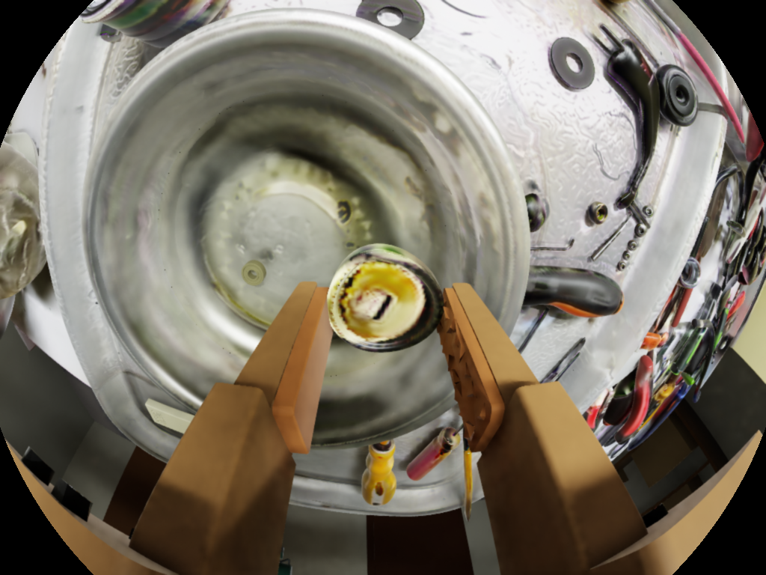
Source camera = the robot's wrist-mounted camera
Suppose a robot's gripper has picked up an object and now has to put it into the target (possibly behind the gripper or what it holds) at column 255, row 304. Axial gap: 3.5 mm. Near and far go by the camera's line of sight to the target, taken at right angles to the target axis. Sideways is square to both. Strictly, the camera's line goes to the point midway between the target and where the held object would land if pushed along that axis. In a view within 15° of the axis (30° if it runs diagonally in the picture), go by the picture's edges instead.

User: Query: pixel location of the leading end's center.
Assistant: [381, 297]
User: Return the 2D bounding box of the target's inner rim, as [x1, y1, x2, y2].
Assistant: [93, 36, 502, 440]
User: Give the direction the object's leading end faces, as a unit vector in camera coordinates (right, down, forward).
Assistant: [-0.02, -0.59, 0.81]
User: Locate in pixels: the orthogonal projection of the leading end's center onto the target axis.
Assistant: [251, 311]
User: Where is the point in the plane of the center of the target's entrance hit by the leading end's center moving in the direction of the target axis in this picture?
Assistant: [380, 290]
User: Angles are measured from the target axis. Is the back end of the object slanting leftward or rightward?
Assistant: It slants rightward.
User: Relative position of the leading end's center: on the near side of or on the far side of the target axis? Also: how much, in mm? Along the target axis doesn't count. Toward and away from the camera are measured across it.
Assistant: near side, 15.7 mm
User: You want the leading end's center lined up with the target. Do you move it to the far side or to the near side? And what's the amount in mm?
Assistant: far side, 15.7 mm
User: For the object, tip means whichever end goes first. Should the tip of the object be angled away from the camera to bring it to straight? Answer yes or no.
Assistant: yes
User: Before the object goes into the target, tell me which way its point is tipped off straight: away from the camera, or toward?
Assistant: Toward
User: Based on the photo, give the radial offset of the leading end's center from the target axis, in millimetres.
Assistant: 32.5 mm
